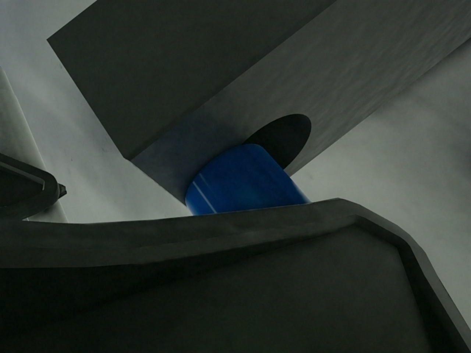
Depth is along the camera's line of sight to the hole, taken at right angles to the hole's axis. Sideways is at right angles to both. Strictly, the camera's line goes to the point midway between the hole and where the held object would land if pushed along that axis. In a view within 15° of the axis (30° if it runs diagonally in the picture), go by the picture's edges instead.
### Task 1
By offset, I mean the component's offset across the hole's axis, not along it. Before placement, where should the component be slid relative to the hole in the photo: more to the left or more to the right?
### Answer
It should be slid more to the right.

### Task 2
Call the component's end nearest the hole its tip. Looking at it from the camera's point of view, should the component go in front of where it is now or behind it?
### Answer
behind
